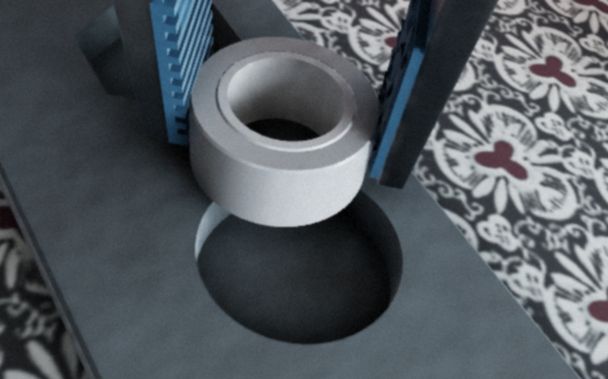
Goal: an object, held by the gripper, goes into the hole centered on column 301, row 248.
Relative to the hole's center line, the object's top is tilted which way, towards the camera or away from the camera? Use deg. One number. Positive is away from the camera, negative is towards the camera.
0

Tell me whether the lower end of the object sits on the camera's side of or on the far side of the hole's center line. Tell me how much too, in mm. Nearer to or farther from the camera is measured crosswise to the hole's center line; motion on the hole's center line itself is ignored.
Far side, 23 mm

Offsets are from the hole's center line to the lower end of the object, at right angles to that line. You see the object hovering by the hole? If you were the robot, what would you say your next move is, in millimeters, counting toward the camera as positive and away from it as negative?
+23 mm
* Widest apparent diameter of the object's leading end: 175 px
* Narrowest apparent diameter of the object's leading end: 130 px
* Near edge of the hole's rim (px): [285, 342]
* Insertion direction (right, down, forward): [-0.19, 0.58, 0.79]
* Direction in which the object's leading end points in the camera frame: [-0.17, 0.58, 0.79]

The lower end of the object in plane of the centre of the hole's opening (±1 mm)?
Yes
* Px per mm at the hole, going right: 4.8
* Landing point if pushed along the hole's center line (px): [278, 158]

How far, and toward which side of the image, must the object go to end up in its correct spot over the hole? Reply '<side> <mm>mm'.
right 9mm
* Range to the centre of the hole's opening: 14.4 cm
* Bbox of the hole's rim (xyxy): [195, 168, 402, 344]
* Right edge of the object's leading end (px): [364, 173]
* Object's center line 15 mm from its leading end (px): [285, 110]
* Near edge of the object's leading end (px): [263, 226]
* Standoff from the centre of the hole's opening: 1 mm
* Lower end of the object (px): [279, 157]
